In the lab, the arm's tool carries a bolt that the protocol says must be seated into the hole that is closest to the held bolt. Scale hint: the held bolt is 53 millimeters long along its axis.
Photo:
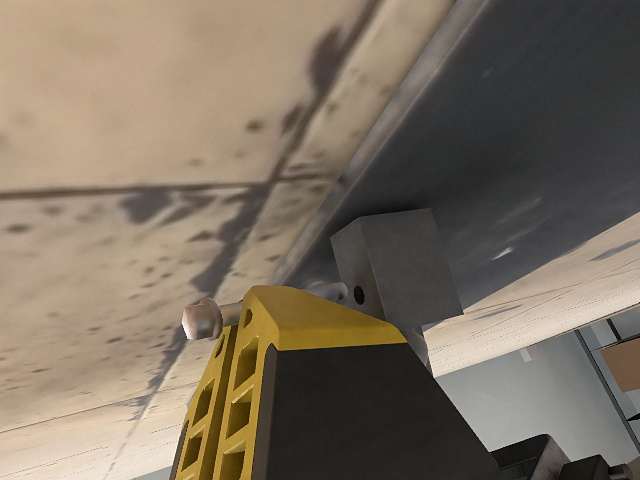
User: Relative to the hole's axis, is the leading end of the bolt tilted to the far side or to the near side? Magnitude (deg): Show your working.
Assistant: If it were straight, the bolt would be seen about 62° from end-on
It's seen about 47° from end-on
Its tail end leans 62 - 47 = 15° to the near side, so its leading end points to the far side
Final answer: far side, 15°
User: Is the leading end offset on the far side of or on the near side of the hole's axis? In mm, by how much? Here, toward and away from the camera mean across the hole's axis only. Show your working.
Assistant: Leading end at [340, 290], hole at [358, 295]
Gap along the axis ≈ 6.0 mm
Pushed straight in, it lands at [356, 287]
Its miss has a component of 0.8 px to the far side
Scale that way ≈ 1.54 px/mm
Offset = 0.8 / 1.54 = 0.5 mm
Final answer: far side, 0.5 mm
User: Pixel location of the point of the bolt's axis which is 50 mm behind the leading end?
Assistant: [200, 321]
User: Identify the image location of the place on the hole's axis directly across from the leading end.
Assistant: [343, 298]
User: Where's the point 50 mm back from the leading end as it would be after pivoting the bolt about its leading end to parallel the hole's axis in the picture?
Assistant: [184, 322]
